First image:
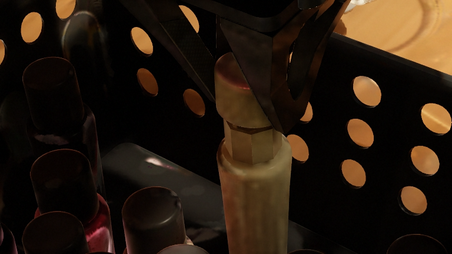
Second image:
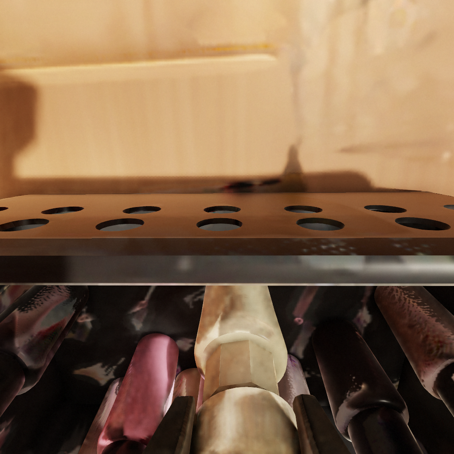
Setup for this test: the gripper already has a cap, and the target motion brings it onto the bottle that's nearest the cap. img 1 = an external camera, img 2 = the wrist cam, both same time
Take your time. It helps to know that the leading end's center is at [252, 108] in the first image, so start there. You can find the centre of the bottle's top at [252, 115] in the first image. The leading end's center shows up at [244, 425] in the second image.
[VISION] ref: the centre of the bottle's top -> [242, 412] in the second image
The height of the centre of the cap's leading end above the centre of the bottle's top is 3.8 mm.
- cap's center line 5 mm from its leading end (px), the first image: [252, 98]
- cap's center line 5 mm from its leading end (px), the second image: [244, 442]
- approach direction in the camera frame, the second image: [0.02, -0.38, 0.92]
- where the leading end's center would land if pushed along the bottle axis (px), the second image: [243, 412]
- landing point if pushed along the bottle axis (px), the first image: [252, 115]
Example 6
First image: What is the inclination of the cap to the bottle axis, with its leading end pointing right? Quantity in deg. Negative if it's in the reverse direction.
-2.2
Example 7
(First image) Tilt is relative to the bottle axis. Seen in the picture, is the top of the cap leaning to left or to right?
right
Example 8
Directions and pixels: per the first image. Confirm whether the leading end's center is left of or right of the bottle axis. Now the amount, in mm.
0.2 mm right
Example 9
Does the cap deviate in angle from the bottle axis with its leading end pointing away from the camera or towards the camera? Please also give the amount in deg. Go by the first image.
3.1° towards
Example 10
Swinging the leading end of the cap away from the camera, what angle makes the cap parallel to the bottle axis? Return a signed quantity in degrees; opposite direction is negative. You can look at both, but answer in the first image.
3.1
